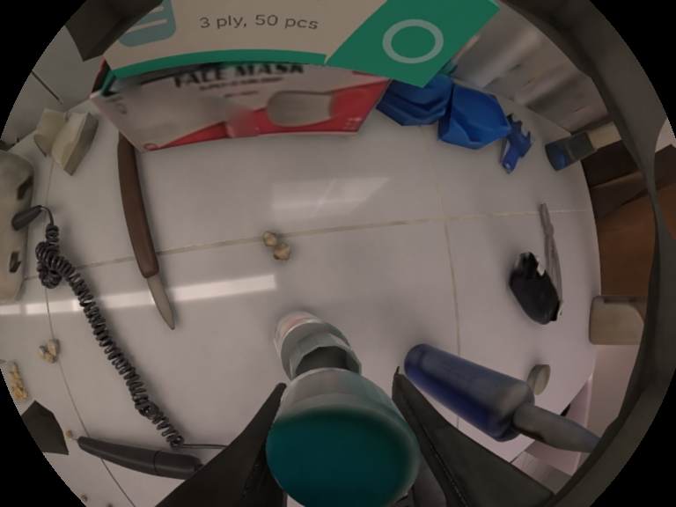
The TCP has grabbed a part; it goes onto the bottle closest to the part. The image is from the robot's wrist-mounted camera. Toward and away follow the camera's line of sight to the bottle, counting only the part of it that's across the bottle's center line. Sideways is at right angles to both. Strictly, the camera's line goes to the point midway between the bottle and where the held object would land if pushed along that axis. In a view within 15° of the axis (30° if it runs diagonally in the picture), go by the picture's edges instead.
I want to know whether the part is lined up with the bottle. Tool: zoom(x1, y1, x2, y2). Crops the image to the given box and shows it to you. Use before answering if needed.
zoom(180, 247, 440, 507)
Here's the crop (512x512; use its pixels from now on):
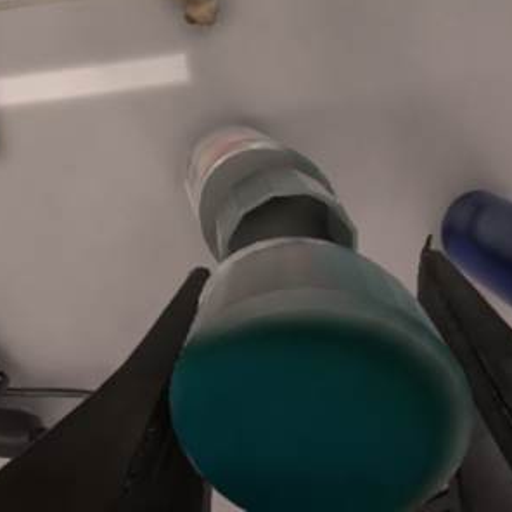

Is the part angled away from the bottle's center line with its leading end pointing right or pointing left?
Right

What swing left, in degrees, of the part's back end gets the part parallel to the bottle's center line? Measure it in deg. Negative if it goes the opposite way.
-12

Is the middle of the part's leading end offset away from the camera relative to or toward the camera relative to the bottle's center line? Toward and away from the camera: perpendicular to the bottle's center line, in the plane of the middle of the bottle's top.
Away

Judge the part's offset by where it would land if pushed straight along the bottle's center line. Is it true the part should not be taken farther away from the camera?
Yes
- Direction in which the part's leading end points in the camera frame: [0.03, 0.19, 0.98]
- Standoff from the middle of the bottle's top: 32.9 mm
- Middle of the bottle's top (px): (291, 254)
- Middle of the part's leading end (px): (313, 356)

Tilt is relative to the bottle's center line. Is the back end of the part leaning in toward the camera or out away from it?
toward
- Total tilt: 16°
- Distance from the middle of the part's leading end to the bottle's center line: 5.7 mm
